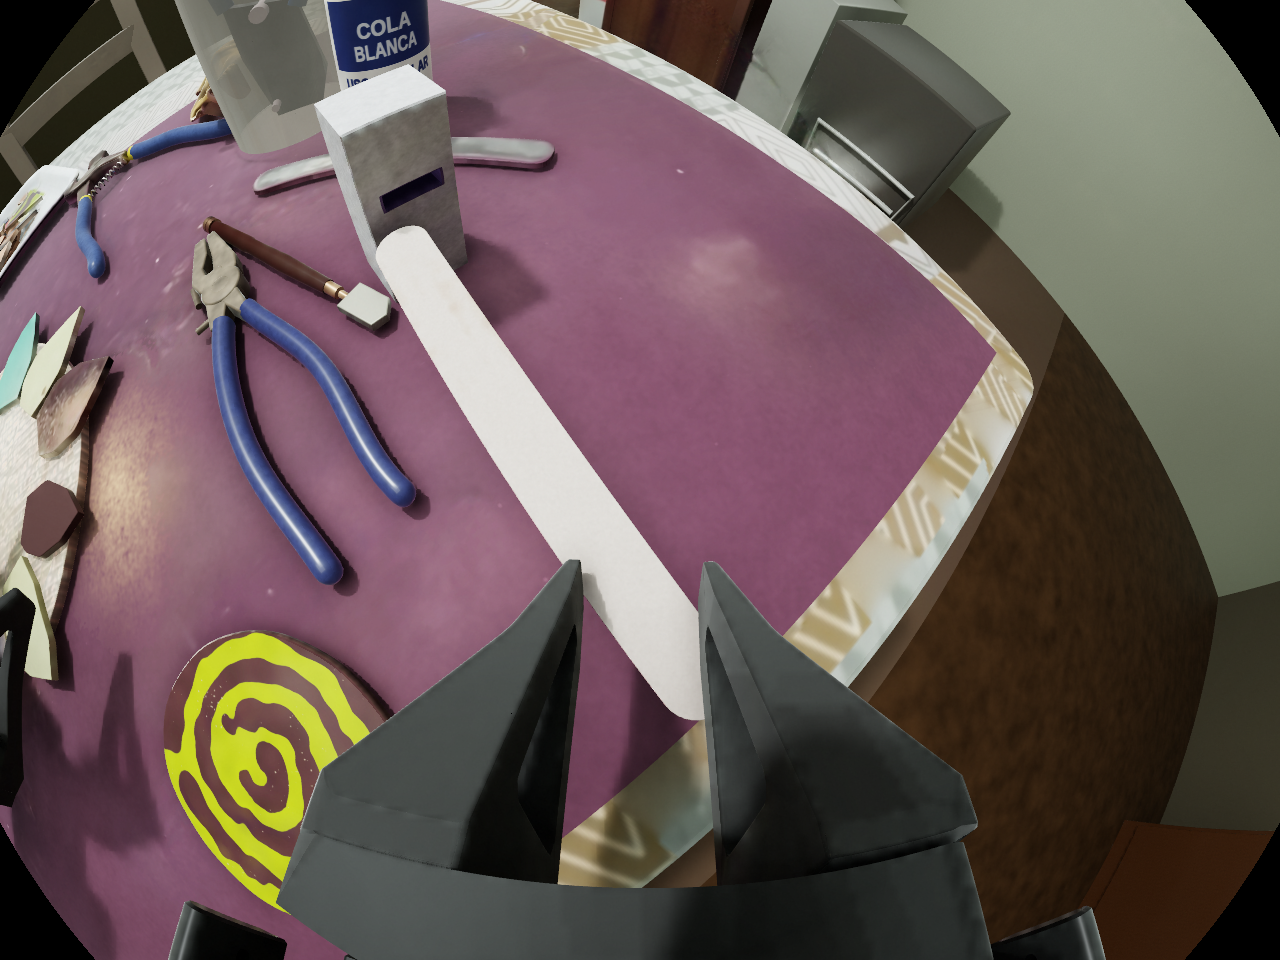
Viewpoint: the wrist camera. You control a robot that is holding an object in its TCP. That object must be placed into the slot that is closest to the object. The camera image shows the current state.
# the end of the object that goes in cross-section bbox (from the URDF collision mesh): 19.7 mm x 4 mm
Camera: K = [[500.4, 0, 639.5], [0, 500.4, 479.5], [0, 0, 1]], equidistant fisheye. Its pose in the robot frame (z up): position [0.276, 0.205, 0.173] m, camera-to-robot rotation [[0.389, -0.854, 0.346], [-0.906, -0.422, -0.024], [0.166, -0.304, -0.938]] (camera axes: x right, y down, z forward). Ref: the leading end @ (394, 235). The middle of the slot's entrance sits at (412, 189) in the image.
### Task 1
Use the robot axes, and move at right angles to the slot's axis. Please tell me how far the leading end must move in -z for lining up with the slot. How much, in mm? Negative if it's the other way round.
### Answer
-6.0

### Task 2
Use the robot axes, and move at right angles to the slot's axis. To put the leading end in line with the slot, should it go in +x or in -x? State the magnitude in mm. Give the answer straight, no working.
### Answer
12.4 mm +x

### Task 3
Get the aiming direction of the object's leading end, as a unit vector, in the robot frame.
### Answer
[0.51, 0.86, -0.03]

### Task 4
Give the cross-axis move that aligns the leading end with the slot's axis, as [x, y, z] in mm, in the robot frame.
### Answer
[12.4, -6.1, 6.0]

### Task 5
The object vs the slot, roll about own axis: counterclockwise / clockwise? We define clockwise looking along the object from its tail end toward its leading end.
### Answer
Counterclockwise

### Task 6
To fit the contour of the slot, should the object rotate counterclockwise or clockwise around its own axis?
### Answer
Clockwise

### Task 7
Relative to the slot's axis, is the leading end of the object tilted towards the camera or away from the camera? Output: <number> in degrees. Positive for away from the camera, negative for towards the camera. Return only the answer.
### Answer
3

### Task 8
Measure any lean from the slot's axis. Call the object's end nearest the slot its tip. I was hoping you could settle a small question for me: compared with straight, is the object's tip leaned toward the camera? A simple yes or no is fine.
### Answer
No

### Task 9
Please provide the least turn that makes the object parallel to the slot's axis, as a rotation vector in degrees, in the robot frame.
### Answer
[2, -1, 5]

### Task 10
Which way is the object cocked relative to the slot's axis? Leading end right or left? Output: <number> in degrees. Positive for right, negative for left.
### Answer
4

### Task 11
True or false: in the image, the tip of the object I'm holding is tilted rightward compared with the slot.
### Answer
True

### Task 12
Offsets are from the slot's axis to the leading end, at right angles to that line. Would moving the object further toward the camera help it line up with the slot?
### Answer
Yes
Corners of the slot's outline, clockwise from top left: (381, 196), (440, 168), (442, 184), (386, 212)
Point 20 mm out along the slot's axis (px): (436, 216)

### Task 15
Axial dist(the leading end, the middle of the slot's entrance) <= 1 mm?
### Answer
No
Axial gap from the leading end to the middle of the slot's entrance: 11.6 mm
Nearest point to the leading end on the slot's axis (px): (426, 204)
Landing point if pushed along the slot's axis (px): (382, 219)
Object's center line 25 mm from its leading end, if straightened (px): (425, 274)
